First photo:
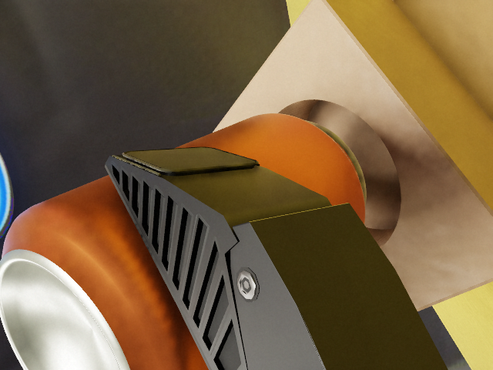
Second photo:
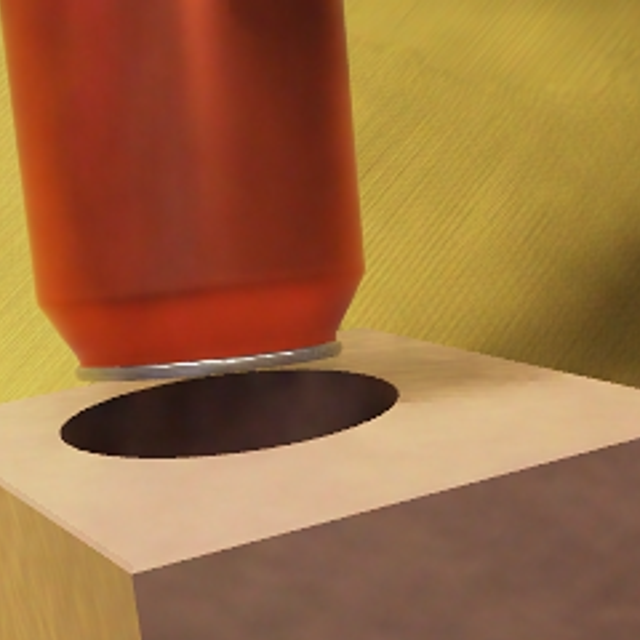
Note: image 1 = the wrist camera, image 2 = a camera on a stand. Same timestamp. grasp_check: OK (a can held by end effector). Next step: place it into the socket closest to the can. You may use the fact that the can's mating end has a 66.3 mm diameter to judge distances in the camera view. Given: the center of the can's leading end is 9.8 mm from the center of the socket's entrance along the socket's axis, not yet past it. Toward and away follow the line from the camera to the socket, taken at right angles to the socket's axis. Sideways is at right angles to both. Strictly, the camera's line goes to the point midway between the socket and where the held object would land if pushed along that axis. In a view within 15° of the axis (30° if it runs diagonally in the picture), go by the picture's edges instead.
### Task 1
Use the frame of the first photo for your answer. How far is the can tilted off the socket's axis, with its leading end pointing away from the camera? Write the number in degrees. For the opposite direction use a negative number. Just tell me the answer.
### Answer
8
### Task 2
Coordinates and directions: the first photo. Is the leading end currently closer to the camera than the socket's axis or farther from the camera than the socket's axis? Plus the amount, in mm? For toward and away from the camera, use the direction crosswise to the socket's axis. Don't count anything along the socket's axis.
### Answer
farther, 0.7 mm
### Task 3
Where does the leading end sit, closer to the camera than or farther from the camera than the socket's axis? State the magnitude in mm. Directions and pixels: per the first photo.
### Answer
farther, 0.7 mm
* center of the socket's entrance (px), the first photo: x=322, y=182
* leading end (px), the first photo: x=303, y=184
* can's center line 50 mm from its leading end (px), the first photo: x=229, y=235
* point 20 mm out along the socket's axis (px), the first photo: x=292, y=200
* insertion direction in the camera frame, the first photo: [0.68, -0.34, 0.65]
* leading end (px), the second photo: x=209, y=366
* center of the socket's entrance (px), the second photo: x=228, y=409
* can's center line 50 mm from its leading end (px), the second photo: x=182, y=111
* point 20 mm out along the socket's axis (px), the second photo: x=217, y=313
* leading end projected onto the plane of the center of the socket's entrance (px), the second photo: x=215, y=413
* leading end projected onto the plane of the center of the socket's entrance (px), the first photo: x=317, y=176
